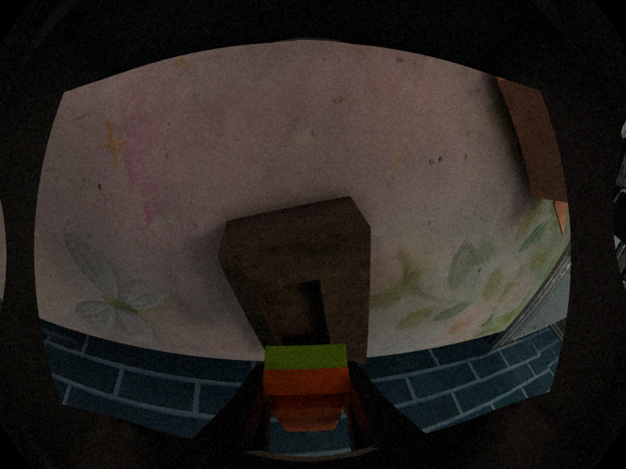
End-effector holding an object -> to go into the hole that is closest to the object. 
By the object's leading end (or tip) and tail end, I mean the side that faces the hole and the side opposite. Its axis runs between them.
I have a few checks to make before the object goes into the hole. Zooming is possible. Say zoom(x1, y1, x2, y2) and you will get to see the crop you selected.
zoom(190, 229, 430, 469)
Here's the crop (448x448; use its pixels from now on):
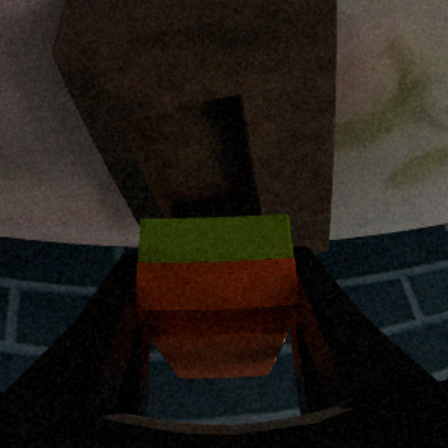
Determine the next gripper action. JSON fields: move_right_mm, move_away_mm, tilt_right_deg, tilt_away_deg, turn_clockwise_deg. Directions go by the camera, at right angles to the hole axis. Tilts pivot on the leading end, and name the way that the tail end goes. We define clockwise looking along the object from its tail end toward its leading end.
{"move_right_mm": -0.5, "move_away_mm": -1.6, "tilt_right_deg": 7, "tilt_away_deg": -4, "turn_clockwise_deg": -7}
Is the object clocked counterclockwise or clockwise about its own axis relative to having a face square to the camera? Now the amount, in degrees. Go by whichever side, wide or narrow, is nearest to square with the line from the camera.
1° counterclockwise
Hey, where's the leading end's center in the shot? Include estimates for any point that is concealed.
[218, 271]
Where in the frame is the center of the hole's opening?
[202, 179]
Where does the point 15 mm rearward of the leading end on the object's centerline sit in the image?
[220, 324]
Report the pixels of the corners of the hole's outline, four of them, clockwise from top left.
[118, 117], [241, 93], [263, 220], [174, 237]
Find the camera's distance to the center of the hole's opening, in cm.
14.1 cm
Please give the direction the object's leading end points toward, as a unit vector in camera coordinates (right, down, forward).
[-0.04, -0.60, 0.80]
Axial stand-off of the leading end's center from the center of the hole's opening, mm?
29.7 mm
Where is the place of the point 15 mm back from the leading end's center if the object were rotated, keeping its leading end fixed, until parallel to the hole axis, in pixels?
[227, 323]
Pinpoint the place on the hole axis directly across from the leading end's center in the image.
[215, 268]
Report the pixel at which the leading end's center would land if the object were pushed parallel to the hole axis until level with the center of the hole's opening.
[204, 182]
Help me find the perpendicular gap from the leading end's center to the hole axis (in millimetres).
1.7
